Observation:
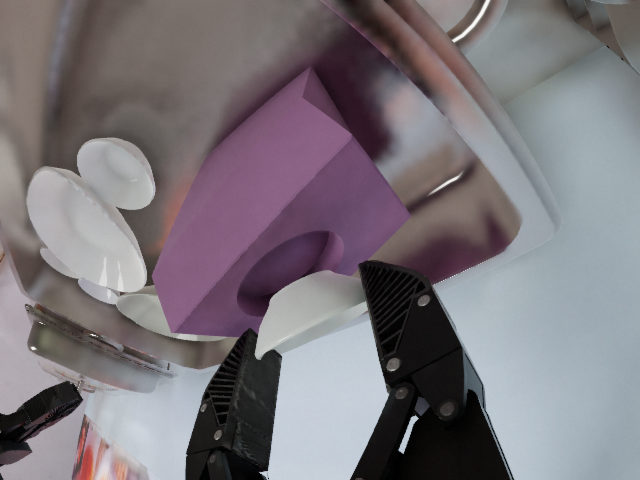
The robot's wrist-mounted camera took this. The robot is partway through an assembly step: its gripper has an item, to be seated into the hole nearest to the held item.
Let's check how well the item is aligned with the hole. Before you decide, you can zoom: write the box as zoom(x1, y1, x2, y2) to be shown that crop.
zoom(190, 160, 390, 360)
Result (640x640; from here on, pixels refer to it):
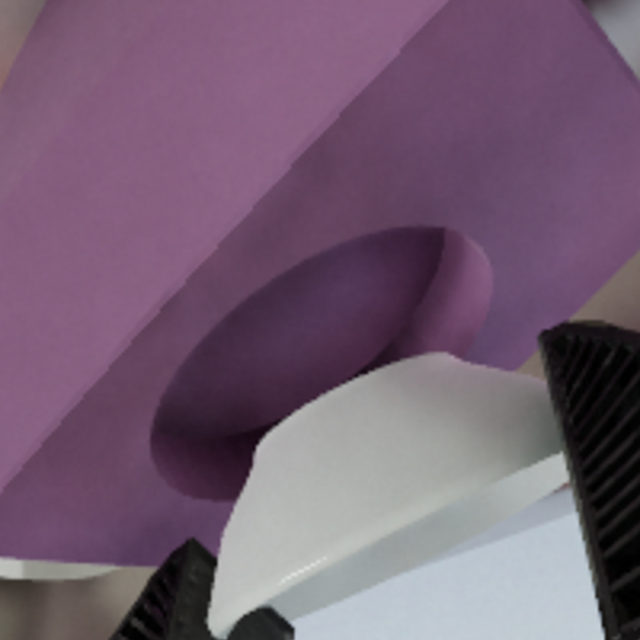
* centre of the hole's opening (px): (330, 376)
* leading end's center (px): (356, 410)
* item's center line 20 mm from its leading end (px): (413, 521)
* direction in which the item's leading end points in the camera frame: [-0.45, -0.83, 0.33]
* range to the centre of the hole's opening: 16.5 cm
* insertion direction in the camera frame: [-0.54, -0.66, 0.52]
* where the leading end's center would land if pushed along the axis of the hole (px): (337, 382)
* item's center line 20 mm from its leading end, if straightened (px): (425, 506)
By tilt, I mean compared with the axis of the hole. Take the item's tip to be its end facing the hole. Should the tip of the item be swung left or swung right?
It should be swung left.
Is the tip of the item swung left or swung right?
It's swung right.
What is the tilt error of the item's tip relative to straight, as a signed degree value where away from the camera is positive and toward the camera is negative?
-12.9°
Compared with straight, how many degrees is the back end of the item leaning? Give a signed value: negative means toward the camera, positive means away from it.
+12.9°
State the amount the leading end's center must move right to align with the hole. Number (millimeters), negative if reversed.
0
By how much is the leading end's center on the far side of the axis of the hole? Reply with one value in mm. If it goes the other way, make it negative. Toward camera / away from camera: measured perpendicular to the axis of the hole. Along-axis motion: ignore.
3
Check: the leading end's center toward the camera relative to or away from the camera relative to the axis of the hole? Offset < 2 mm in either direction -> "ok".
away
